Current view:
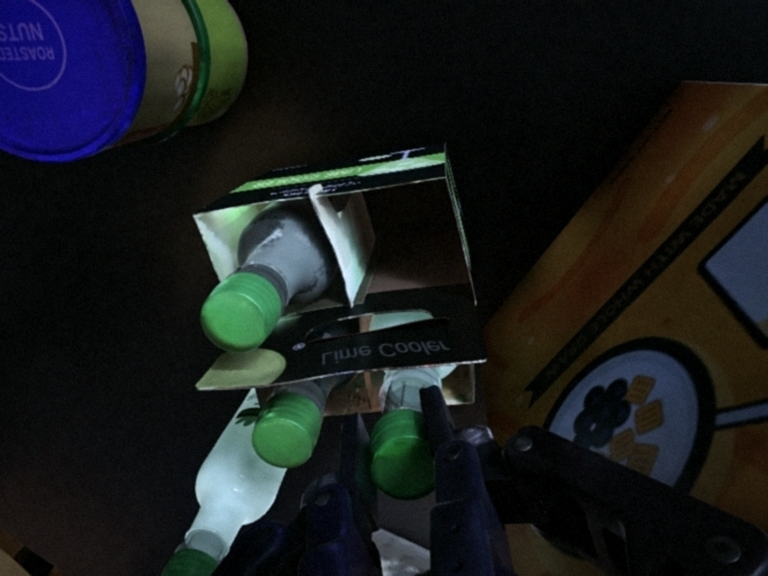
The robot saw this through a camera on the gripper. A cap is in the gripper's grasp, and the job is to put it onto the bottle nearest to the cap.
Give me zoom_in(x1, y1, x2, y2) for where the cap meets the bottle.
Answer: zoom_in(330, 380, 450, 500)
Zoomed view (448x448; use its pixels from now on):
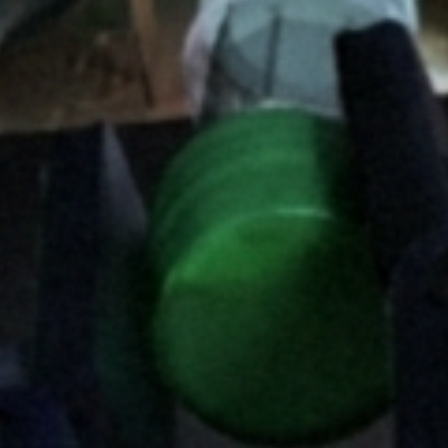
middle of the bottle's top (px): (291, 174)
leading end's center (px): (279, 223)
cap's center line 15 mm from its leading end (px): (288, 318)
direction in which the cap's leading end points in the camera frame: [-0.01, -0.27, 0.96]
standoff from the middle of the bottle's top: 7 mm
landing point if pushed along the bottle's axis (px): (285, 173)
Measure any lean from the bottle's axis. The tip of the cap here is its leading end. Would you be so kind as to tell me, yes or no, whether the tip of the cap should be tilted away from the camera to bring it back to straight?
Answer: No
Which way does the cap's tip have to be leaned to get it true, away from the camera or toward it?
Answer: Toward
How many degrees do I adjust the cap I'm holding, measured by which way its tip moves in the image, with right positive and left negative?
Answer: 6.6°
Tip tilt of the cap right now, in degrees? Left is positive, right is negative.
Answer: +6.6°
